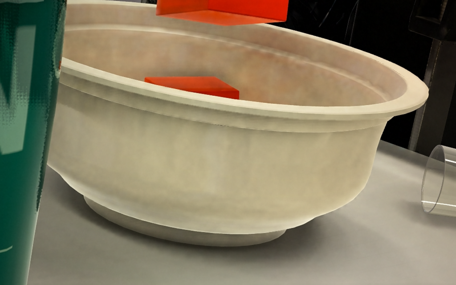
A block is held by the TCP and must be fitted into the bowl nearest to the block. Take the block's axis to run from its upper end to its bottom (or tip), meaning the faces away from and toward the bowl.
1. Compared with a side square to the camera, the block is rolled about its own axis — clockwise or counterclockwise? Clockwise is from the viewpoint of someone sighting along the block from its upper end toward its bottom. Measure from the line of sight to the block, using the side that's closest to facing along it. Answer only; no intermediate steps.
counterclockwise
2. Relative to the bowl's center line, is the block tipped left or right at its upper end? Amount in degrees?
left, 3 deg
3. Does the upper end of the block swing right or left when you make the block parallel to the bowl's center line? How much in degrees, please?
right, 3 deg
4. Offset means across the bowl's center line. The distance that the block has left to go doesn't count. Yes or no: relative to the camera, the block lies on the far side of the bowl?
Yes
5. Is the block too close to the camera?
No.
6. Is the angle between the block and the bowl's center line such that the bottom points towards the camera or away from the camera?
towards
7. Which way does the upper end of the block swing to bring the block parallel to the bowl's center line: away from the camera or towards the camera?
towards
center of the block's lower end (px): (217, 18)
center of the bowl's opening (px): (212, 49)
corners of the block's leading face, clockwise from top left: (155, 15), (207, 9), (286, 22), (226, 26)
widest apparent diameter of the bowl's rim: 397 px
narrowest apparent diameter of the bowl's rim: 78 px
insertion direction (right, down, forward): [-0.16, 0.95, 0.27]
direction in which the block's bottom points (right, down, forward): [-0.12, 0.99, 0.03]
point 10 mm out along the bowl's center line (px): (216, 22)
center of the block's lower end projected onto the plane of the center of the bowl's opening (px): (213, 42)
